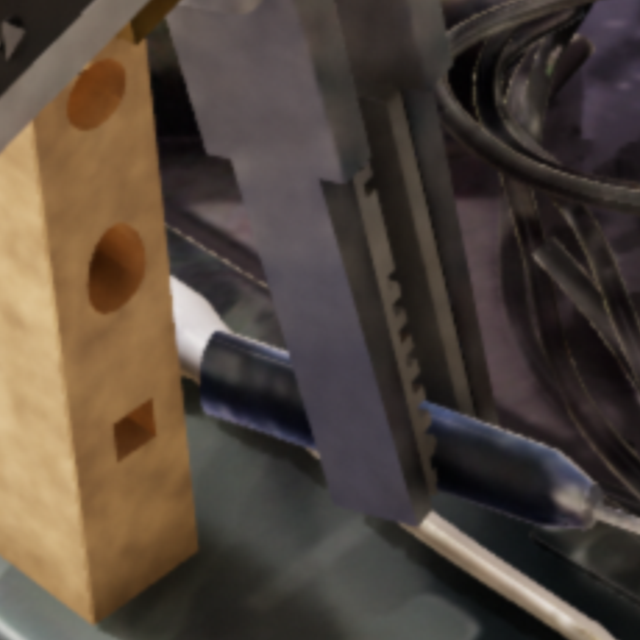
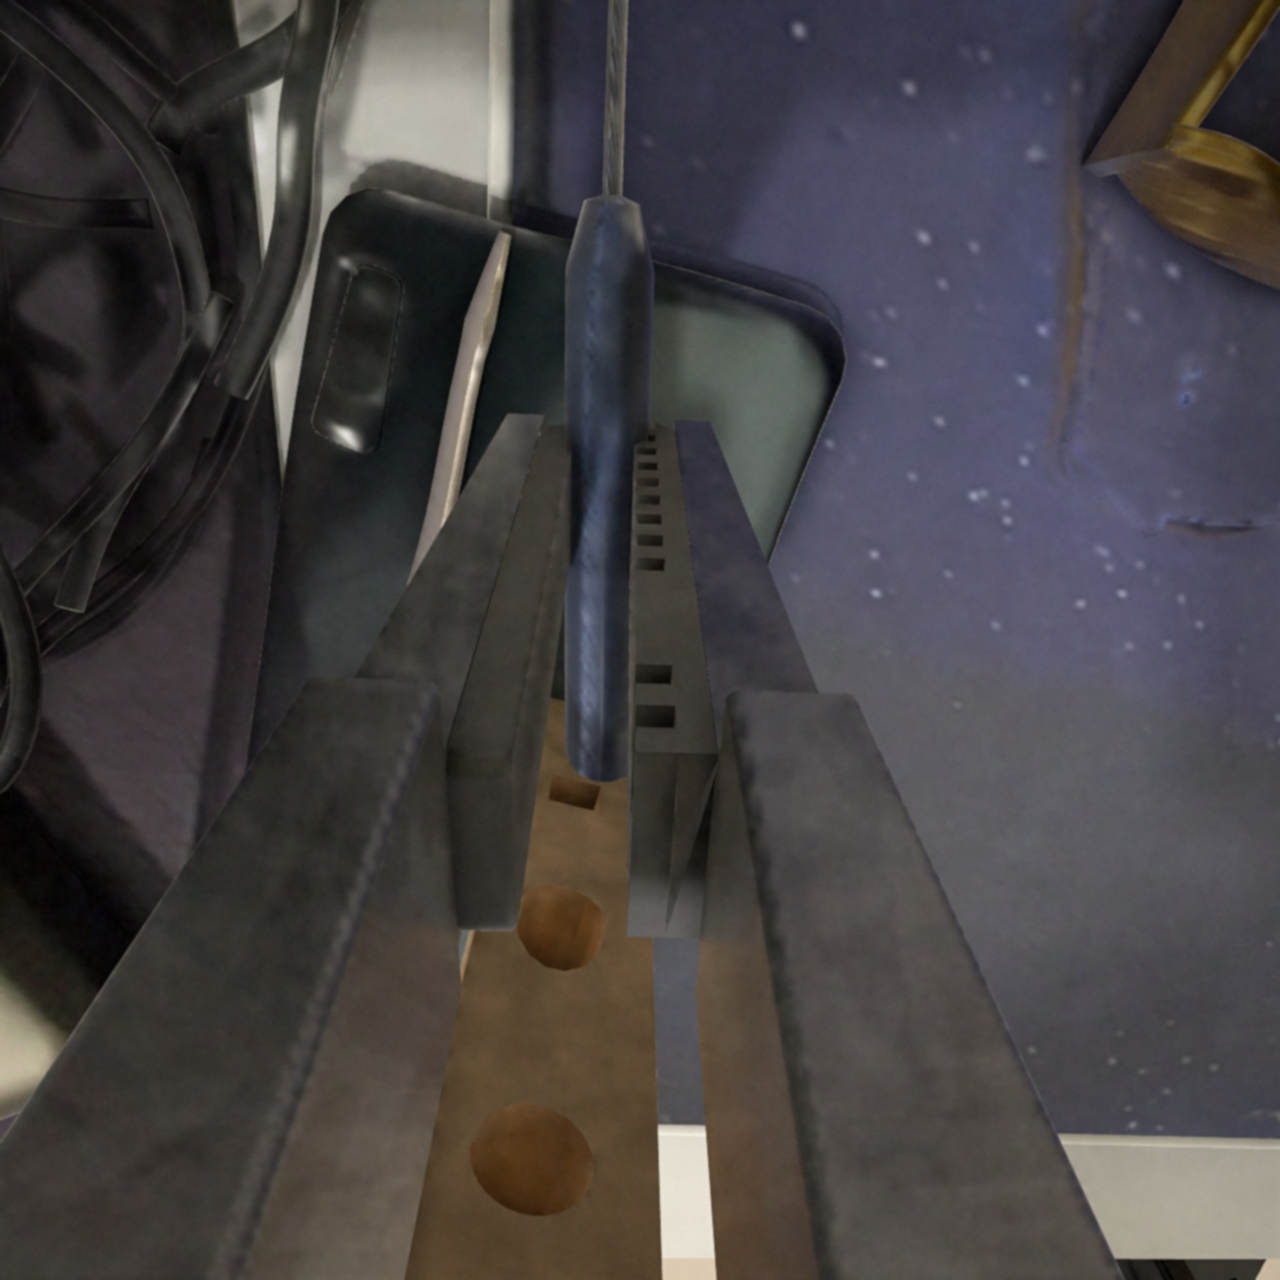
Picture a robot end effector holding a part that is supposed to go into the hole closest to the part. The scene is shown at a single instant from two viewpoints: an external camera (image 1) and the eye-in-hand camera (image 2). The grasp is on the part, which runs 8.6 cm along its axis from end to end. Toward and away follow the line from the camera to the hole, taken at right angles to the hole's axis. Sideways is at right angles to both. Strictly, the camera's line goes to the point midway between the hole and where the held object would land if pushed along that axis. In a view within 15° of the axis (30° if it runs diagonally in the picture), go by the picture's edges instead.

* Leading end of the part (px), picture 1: (212, 369)
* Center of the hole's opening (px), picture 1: (116, 267)
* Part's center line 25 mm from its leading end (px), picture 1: (382, 429)
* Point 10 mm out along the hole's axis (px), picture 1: (169, 303)
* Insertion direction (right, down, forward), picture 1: [-0.68, -0.43, 0.59]
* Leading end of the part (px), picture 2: (604, 757)
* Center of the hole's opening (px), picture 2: (559, 925)
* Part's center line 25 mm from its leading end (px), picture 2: (608, 532)
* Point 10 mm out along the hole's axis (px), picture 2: (583, 847)
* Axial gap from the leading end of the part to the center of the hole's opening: 17 mm
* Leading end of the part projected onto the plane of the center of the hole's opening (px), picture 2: (564, 886)
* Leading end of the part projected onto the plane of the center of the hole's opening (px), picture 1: (120, 308)
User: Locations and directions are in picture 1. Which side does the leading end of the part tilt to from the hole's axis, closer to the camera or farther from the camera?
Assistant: Closer
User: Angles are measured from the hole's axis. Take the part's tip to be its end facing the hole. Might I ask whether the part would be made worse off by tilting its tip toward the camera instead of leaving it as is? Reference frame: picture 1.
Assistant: Yes
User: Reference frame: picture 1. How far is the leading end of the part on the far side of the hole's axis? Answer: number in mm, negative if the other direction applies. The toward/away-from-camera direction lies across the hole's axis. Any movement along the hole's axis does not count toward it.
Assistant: 6
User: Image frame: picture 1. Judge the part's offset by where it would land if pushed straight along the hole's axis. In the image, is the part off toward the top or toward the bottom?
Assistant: Bottom
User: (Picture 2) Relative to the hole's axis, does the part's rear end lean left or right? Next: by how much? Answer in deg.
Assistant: 14 degrees left
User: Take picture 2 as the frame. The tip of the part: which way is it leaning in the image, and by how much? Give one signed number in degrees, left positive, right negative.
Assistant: -14°
